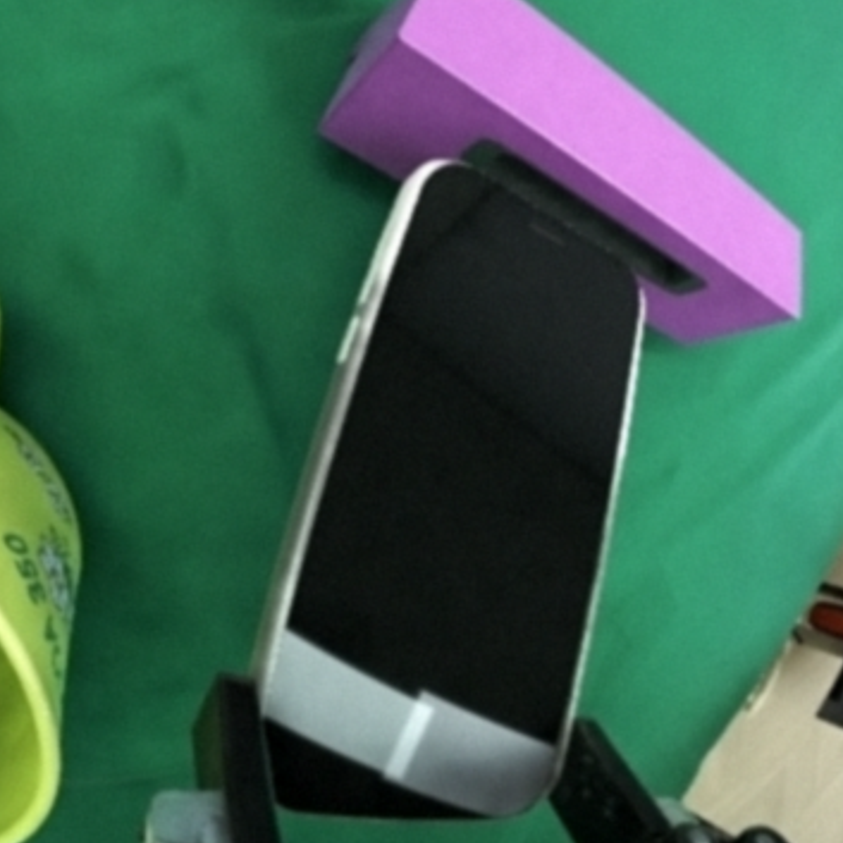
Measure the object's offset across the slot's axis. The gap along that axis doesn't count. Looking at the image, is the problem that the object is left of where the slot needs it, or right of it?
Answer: It's left of it.
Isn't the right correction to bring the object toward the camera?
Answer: No
